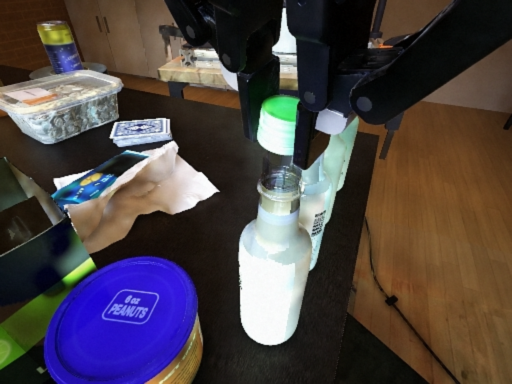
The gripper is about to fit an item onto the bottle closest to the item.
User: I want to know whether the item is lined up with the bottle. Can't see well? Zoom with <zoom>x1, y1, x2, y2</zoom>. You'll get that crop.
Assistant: <zoom>240, 70, 350, 180</zoom>
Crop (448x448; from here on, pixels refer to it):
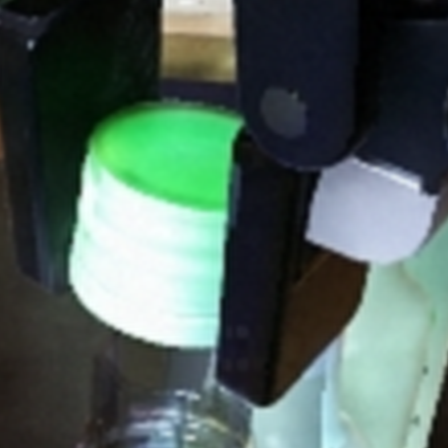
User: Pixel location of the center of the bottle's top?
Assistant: [176, 354]
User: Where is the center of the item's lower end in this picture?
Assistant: [173, 284]
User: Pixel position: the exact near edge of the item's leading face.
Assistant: [166, 346]
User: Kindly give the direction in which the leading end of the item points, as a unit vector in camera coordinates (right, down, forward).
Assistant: [-0.12, 0.71, 0.69]
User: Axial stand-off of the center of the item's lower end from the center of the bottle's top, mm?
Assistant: 7.4 mm
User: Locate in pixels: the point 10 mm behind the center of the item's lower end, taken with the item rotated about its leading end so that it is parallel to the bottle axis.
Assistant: [180, 207]
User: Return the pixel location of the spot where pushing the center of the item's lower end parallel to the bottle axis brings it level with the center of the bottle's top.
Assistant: [169, 338]
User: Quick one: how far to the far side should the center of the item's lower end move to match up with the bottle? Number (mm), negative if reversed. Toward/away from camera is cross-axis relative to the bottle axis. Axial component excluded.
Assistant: -3.9
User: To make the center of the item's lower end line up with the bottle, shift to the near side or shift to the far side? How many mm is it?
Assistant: 3.9 mm to the near side
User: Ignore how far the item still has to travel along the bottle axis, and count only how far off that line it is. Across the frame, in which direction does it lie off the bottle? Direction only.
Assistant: left
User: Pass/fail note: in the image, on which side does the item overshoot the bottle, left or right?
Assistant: Left
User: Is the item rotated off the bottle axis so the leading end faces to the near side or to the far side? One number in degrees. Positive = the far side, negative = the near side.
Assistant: 5
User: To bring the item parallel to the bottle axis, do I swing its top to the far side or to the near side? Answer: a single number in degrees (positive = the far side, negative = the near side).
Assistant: 5
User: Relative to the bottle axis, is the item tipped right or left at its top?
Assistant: right
